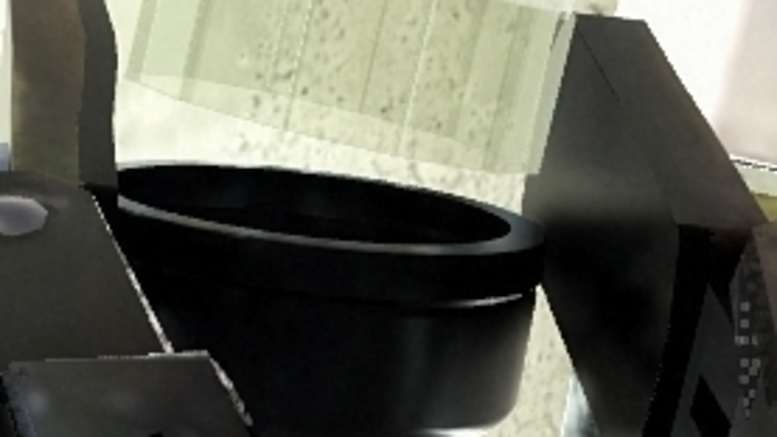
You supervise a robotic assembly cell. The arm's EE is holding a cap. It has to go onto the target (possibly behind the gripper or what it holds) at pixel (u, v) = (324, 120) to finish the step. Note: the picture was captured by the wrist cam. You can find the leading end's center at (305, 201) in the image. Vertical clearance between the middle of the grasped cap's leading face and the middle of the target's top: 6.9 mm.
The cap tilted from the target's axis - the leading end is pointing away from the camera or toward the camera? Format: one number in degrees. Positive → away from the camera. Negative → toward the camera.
-2
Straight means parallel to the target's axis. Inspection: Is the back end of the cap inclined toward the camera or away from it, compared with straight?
The back end is inclined 2° away from the camera.
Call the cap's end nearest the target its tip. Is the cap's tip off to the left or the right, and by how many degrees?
The left, 7°
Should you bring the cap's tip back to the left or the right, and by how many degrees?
The right, 7°
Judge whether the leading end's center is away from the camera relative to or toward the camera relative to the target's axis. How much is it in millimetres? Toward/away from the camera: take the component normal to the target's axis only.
Unclear from this view: probably between 5.0 mm toward and 7.0 mm away. A closer look or another angle would help.
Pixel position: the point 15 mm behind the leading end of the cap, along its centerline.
(286, 378)
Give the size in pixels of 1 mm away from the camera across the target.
1.0
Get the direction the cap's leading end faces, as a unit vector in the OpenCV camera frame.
[0.10, -0.99, -0.06]
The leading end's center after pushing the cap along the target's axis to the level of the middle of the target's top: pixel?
(324, 120)
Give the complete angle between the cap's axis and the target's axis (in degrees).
7°
